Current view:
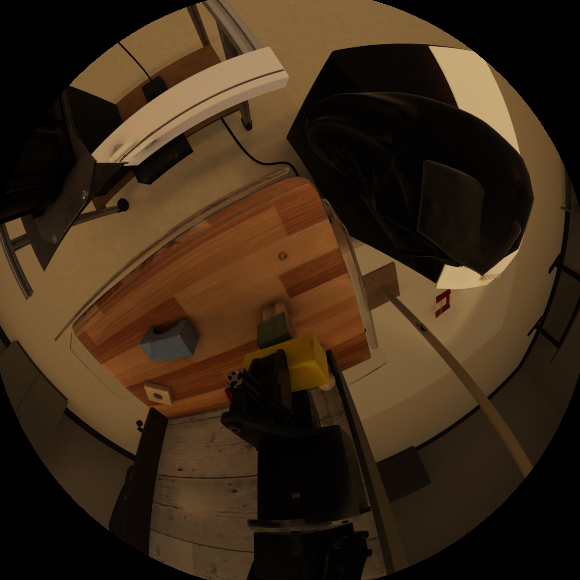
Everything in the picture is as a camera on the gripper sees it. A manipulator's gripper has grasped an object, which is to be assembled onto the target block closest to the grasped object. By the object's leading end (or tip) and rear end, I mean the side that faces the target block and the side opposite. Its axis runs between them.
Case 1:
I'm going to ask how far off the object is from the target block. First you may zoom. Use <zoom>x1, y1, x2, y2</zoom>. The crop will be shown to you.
<zoom>200, 270, 330, 400</zoom>
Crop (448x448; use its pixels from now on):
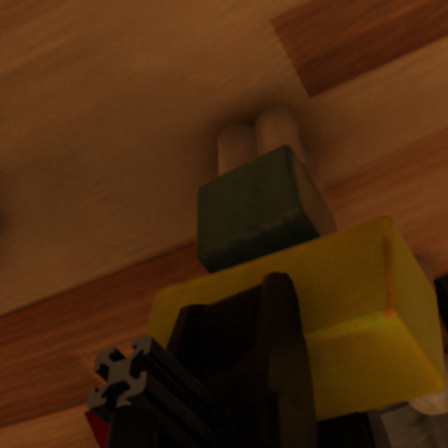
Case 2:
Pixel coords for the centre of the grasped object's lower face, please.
[293, 292]
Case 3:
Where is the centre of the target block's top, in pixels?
[275, 273]
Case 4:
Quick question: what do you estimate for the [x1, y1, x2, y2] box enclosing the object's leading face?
[154, 209, 437, 356]
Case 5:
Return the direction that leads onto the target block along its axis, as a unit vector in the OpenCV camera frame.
[-0.13, -0.45, 0.88]
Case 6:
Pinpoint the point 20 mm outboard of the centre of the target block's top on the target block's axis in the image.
[283, 334]
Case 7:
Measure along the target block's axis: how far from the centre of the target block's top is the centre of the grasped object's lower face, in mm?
7.6 mm
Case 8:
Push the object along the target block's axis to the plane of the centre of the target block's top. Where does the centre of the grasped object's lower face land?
[290, 271]
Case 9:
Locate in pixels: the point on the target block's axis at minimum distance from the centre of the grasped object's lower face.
[278, 295]
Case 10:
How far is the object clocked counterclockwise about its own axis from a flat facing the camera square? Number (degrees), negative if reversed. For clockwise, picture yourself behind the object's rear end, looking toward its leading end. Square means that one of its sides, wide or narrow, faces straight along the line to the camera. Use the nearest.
31
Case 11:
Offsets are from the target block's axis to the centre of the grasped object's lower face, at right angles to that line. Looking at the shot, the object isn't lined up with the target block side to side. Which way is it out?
Right
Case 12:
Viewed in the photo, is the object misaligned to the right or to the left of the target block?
Right
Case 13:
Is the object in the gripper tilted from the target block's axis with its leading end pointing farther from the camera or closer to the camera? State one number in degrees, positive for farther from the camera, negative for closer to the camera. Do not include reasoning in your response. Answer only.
-2
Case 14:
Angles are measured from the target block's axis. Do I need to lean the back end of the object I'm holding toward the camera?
Yes.
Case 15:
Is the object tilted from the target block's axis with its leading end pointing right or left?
right
